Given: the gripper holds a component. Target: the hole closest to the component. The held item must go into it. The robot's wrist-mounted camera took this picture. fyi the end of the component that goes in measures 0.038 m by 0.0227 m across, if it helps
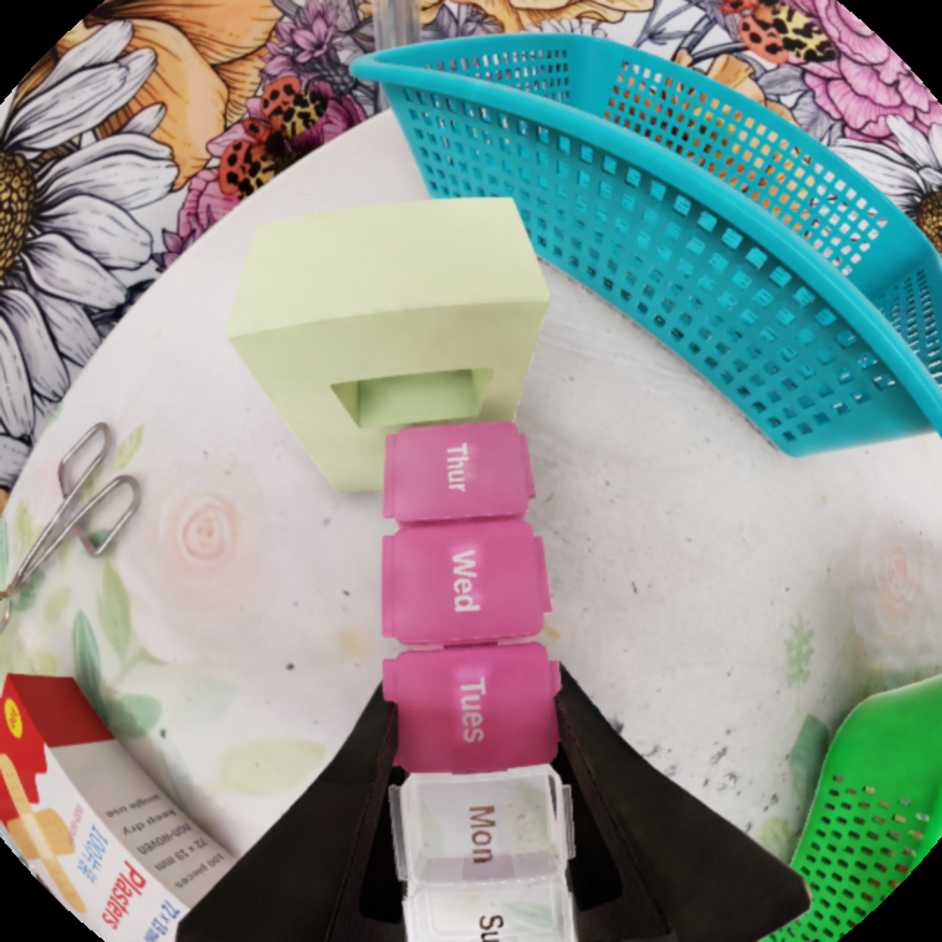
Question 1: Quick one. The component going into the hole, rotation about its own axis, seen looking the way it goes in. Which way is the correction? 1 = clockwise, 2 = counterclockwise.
1

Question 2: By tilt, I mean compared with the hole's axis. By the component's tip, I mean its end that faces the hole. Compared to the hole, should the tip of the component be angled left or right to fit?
Left.

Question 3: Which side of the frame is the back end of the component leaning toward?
Left

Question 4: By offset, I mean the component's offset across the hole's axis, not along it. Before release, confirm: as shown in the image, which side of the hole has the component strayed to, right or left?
Right

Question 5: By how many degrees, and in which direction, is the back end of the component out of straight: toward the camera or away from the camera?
8.7°, toward the camera

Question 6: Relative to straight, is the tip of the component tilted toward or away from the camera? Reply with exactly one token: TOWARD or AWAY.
AWAY

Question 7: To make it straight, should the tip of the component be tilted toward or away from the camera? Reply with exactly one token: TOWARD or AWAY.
TOWARD

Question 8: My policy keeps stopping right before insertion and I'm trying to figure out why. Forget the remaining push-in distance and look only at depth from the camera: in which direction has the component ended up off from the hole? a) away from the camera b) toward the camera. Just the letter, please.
a

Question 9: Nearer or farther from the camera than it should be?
farther

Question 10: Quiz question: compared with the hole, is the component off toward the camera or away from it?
Away from it
